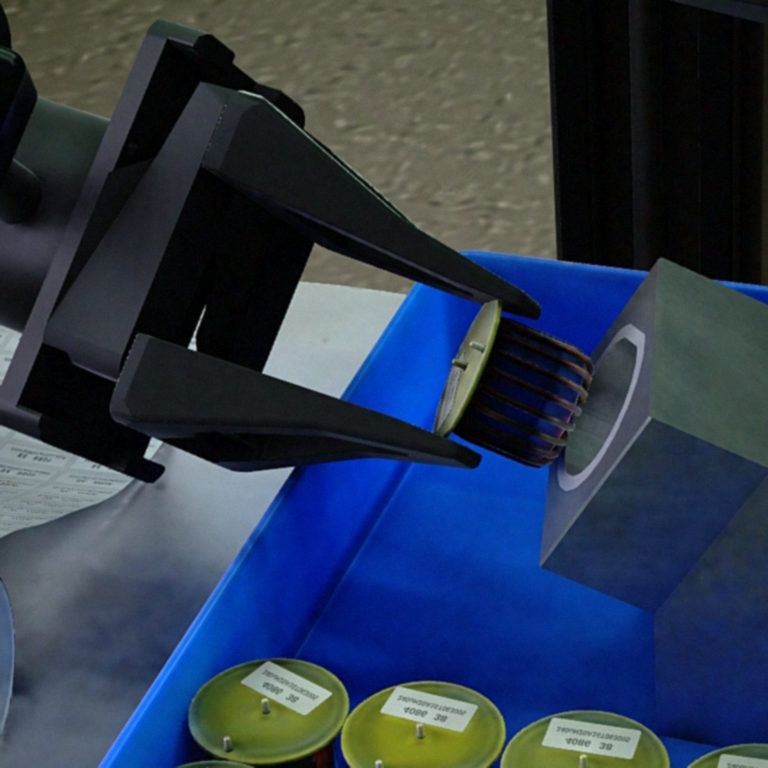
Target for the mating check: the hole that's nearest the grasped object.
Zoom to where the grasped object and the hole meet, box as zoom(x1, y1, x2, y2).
zoom(390, 290, 680, 580)
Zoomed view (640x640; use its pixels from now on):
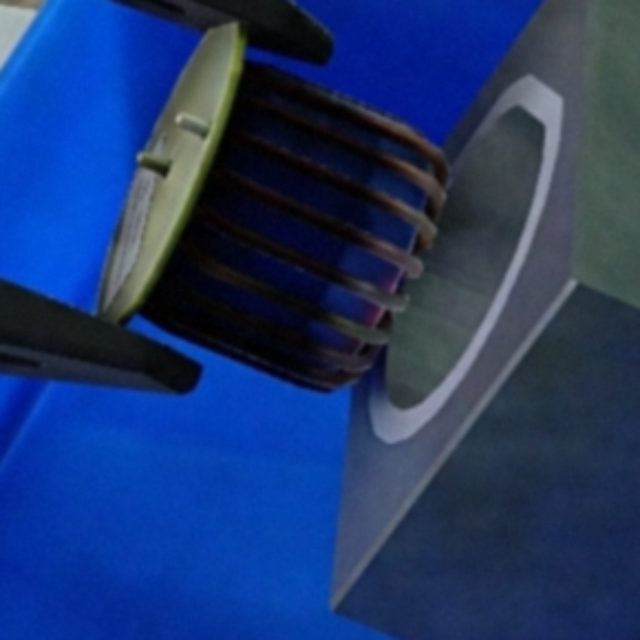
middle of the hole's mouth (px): (463, 252)
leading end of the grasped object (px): (399, 267)
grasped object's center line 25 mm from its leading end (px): (179, 176)
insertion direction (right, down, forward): [0.90, 0.38, 0.19]
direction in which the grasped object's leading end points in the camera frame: [0.92, 0.38, 0.14]
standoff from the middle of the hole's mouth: 2.1 mm
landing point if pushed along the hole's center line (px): (417, 275)
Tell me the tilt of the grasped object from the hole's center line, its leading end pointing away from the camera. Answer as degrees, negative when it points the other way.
-3.1
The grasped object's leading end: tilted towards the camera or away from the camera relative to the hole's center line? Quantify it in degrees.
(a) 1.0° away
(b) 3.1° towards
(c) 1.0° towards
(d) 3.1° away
b
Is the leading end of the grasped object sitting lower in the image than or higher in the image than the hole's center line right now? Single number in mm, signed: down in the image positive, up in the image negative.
4.1
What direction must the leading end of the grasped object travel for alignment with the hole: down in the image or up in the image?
up
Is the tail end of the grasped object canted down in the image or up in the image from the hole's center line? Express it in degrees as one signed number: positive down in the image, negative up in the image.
0.8
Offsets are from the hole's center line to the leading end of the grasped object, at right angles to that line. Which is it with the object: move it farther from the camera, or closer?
Move it closer to the camera, 12.8 mm.
